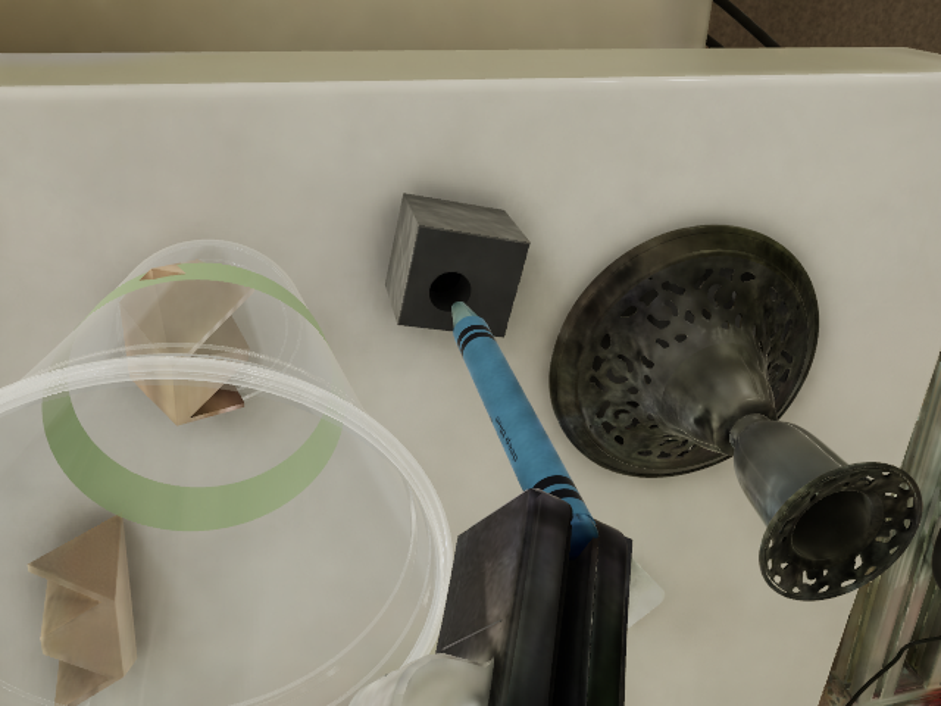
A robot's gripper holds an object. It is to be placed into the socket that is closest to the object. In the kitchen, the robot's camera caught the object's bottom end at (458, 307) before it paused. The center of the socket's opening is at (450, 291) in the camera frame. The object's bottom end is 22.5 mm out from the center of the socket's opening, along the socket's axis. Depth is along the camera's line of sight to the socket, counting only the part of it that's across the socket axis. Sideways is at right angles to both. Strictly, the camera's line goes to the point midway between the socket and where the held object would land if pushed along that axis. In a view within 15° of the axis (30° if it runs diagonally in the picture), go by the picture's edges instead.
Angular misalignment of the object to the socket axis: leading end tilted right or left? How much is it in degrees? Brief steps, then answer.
Leading end at (458, 307)
50 mm back along its center line: (517, 426)
If it were straight, that would be at (515, 425)
The difference has a component of 1.3 px right
At about 5.65 px/mm, that's 1.3 / 5.65 = 0.2 mm
Its tail end leans asin(0.2 / 50) = 0° that way
Answer: 0 deg

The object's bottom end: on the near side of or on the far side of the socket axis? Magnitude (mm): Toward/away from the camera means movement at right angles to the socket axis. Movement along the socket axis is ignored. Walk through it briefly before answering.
Leading end at (458, 307), socket at (450, 291)
Gap along the axis ≈ 22.5 mm
Pushed straight in, it lands at (440, 270)
Its miss has a component of 23.6 px to the near side
Scale that way ≈ 3.52 px/mm
Offset = 23.6 / 3.52 = 6.7 mm
Answer: 6.7 mm to the near side

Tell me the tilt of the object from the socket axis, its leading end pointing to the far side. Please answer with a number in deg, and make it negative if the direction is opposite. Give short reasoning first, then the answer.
If it were straight, the object would be seen about 28° from end-on
It's seen about 28° from end-on
Its tail end leans 28 - 28 = 0°
Answer: 0
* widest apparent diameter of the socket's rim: 43 px
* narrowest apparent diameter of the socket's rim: 38 px
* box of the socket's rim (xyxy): [429, 272, 471, 311]
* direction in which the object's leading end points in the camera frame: [-0.22, -0.47, 0.85]
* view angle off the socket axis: 26 deg
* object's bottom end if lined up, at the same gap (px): (468, 330)
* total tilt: 1 deg
